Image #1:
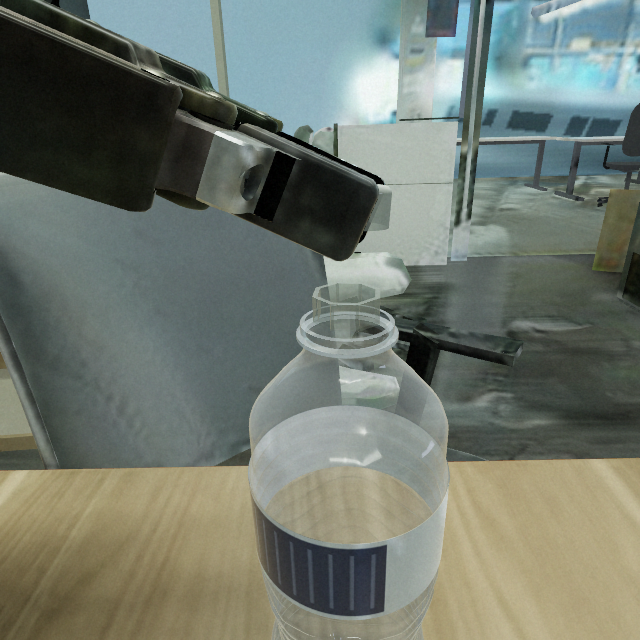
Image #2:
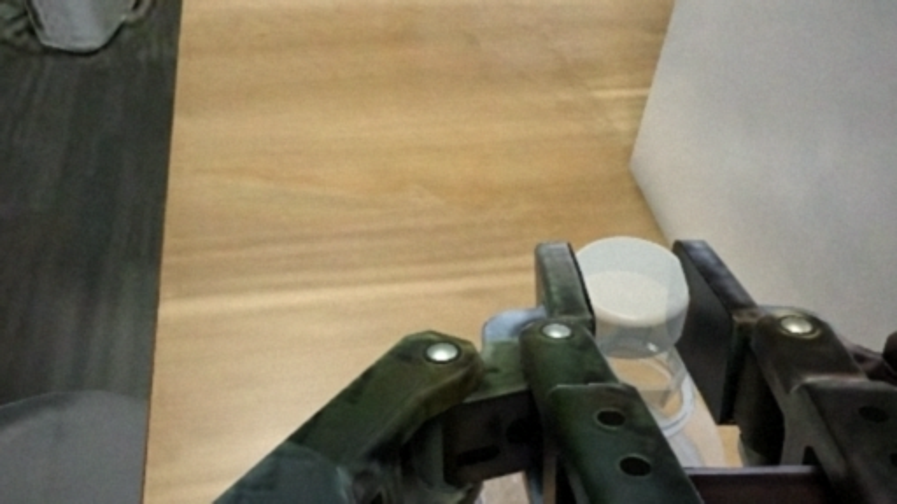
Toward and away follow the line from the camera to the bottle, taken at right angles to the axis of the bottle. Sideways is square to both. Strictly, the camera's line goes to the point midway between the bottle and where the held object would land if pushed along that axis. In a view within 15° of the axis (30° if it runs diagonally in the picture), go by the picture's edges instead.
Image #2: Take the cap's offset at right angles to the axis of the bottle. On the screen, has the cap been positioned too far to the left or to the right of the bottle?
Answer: It has been positioned too far to the left.
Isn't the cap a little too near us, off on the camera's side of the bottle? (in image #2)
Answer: Yes
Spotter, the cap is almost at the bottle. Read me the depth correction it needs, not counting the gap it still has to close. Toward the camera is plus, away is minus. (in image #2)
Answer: -5.5 mm
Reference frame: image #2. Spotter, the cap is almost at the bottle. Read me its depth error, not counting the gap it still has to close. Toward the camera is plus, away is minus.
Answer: +5.5 mm
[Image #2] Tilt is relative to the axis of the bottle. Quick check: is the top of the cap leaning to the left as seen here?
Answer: Yes.
